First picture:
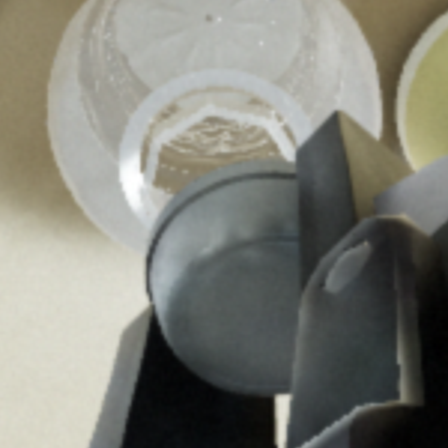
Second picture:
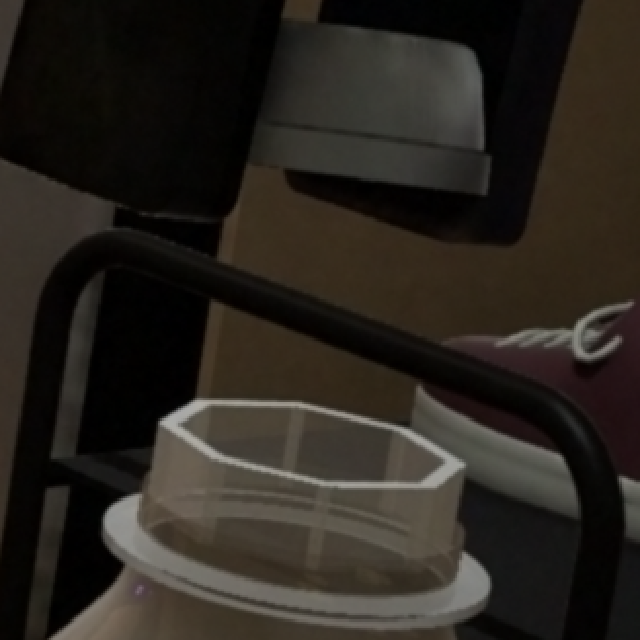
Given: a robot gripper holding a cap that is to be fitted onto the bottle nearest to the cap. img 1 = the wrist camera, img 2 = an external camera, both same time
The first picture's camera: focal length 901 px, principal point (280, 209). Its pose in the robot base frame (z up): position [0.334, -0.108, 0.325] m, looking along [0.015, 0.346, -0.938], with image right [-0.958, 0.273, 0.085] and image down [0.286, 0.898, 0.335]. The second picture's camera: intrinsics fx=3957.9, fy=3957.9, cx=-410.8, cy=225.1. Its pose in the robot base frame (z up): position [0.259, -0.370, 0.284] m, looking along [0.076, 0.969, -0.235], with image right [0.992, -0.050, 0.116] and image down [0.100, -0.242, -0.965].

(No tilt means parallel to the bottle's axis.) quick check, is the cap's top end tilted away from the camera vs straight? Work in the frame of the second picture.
yes
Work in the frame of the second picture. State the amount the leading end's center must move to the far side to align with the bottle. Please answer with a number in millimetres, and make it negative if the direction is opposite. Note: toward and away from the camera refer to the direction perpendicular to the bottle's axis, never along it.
-3.3
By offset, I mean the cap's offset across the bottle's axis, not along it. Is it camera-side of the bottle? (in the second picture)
No.
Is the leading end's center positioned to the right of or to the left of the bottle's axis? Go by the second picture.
Left
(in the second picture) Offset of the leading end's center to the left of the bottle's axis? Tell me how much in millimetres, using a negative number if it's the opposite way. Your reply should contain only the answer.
4.6
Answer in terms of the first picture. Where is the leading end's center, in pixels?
(264, 262)
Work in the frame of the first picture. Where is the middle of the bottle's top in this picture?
(222, 186)
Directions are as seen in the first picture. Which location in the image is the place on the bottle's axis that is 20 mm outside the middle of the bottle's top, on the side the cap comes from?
(226, 236)
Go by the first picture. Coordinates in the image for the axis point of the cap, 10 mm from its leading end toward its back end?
(272, 309)
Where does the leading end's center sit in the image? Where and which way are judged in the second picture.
(297, 172)
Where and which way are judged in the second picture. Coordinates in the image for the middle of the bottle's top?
(311, 442)
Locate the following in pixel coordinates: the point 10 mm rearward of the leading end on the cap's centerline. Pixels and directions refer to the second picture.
(314, 48)
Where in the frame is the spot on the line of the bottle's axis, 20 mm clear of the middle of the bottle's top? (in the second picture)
(351, 202)
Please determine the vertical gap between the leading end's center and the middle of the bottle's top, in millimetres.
21.1
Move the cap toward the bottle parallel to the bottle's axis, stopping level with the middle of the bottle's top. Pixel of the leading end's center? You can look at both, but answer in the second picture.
(257, 422)
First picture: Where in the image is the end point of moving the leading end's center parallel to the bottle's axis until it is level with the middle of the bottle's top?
(254, 206)
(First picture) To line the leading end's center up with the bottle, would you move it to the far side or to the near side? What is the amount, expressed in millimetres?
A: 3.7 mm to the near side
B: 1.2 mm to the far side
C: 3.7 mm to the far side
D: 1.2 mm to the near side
A
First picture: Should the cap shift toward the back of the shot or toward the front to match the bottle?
Toward the front
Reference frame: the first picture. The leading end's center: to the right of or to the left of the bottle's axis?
Right
